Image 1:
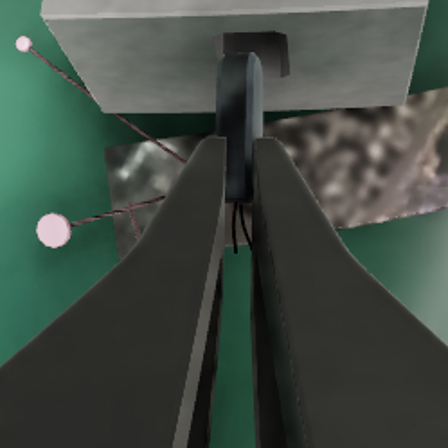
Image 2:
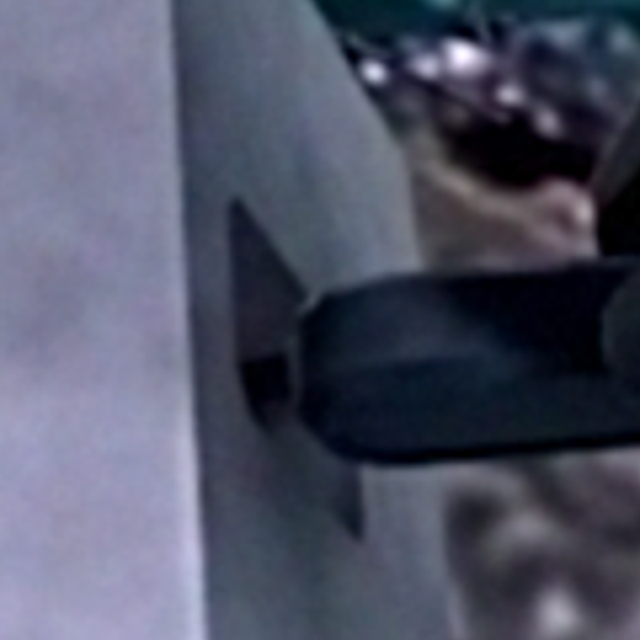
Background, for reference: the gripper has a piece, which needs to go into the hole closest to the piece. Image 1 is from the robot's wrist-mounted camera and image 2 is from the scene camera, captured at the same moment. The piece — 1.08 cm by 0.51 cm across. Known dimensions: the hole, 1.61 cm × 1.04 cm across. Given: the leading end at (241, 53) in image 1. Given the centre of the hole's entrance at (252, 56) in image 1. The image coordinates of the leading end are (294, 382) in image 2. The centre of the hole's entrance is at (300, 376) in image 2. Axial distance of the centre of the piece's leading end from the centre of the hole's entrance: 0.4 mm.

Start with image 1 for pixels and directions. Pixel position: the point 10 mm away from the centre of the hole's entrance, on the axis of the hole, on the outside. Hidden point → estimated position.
(252, 120)
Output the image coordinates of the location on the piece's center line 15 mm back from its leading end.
(239, 157)
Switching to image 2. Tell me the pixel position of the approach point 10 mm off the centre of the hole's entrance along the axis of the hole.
(525, 331)
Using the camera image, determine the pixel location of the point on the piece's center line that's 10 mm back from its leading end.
(533, 363)
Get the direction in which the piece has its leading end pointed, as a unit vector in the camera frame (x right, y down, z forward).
[-0.99, 0.09, -0.11]
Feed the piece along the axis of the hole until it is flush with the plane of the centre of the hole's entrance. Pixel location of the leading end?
(284, 384)
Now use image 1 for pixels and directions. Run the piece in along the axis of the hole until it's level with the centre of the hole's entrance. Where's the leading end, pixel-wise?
(241, 50)
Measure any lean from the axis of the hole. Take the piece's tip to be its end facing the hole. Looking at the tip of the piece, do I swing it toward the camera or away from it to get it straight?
Away
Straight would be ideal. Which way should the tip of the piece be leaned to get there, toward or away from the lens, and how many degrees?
Away from the lens, 11°
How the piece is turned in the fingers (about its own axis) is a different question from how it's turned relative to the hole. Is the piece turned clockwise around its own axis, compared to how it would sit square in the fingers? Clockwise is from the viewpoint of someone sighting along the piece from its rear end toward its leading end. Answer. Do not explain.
no
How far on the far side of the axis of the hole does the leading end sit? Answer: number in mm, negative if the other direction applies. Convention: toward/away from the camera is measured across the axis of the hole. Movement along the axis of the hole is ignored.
-2.0
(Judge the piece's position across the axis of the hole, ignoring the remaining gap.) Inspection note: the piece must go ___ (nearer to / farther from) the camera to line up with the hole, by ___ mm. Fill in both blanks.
Farther from, 2.0 mm
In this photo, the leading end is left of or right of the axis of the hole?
left
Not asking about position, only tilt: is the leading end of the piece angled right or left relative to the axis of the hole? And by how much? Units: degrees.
0°
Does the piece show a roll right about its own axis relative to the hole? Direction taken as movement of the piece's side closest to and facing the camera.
no
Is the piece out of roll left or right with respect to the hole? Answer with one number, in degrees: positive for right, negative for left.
-5
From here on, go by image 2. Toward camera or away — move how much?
2.6 mm away from the camera.
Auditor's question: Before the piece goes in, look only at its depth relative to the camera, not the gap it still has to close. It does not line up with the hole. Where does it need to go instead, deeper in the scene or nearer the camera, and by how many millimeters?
Deeper in the scene, 2.6 mm
